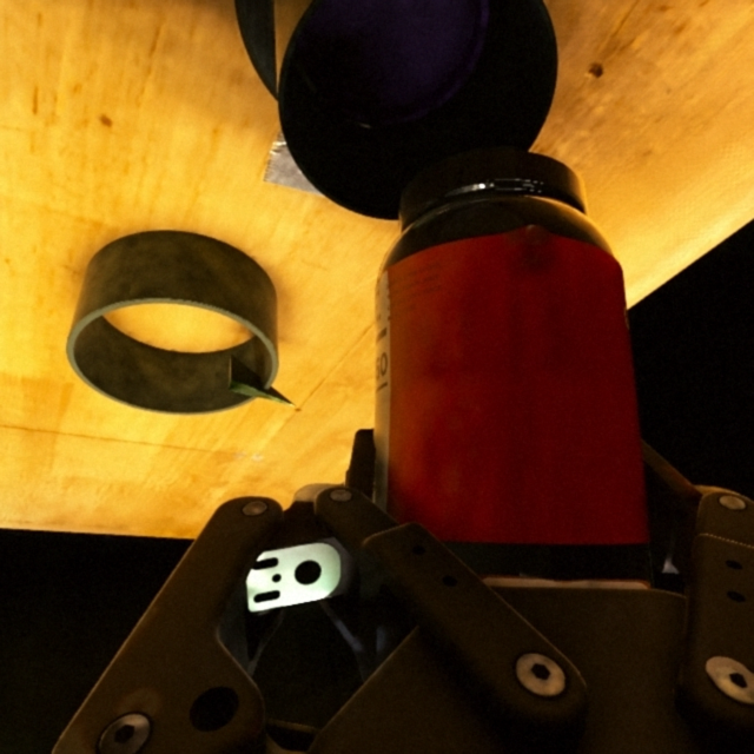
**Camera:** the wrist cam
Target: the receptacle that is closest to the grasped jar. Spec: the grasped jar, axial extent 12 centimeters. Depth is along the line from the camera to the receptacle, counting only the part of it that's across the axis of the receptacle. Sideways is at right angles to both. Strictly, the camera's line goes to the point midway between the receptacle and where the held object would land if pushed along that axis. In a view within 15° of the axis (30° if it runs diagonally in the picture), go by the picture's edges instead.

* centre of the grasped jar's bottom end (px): [488, 205]
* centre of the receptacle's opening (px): [418, 110]
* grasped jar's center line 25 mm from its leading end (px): [491, 279]
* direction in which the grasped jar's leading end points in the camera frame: [0.02, -0.97, 0.25]
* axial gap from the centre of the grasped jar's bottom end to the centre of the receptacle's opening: 0.0142 m
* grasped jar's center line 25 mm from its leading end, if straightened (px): [508, 262]
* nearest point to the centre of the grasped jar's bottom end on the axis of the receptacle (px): [427, 139]
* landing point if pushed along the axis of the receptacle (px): [478, 177]

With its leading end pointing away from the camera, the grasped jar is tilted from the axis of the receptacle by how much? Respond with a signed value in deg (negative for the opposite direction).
-15

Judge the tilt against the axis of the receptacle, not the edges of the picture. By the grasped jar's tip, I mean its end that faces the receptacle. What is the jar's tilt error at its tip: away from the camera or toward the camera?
The tip is off by 15° toward the camera.

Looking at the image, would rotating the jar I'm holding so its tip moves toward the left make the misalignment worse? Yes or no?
No

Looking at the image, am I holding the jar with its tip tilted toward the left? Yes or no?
No

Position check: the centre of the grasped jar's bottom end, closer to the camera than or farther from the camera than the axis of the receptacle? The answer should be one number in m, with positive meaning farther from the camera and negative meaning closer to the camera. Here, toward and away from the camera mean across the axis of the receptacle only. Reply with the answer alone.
0.0304

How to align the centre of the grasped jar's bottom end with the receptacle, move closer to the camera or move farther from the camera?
closer
